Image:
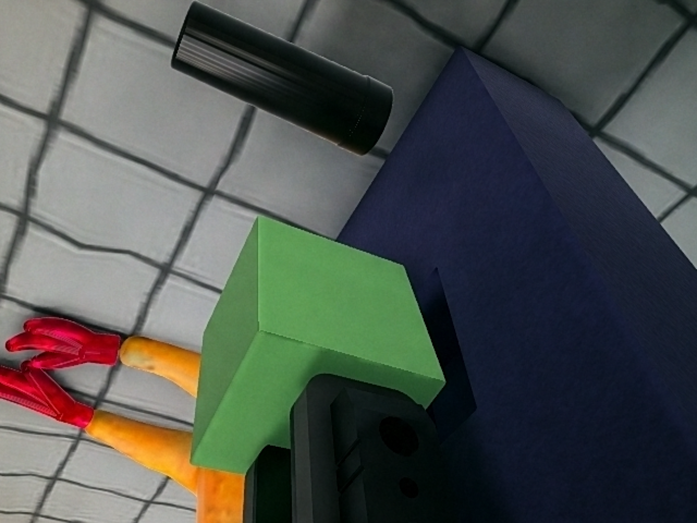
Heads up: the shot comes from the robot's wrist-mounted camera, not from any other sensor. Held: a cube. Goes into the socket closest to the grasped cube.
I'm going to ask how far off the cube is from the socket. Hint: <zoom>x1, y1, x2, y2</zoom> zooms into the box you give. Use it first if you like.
<zoom>150, 153, 520, 523</zoom>
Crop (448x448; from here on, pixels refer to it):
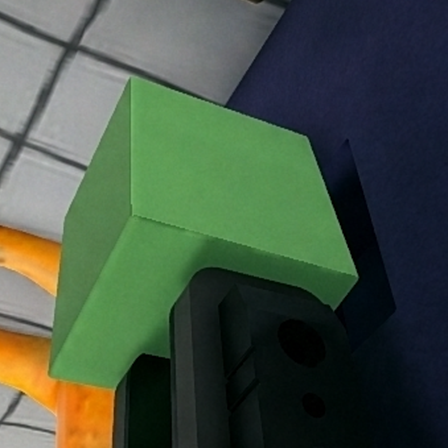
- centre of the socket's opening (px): (311, 278)
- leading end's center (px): (282, 268)
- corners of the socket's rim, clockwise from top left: (347, 137), (396, 309), (271, 431), (253, 257)
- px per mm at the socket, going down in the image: 5.6
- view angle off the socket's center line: 61.1°
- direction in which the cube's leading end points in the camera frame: [0.89, 0.30, 0.35]
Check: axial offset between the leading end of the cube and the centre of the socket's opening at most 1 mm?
no
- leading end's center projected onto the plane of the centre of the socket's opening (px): (309, 276)
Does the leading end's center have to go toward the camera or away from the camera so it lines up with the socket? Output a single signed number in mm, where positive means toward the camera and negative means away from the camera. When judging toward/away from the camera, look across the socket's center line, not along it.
0.7
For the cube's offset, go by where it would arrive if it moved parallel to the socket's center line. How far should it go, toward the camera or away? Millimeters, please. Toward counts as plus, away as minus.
+0.7 mm
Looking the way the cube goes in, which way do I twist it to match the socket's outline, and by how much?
Clockwise, 6.1°
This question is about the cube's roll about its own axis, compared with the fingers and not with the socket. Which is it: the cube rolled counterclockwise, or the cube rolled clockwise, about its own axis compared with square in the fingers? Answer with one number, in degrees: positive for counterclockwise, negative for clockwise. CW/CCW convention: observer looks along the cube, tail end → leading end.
6.6
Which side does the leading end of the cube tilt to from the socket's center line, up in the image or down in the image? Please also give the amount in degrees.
up, 1.3°
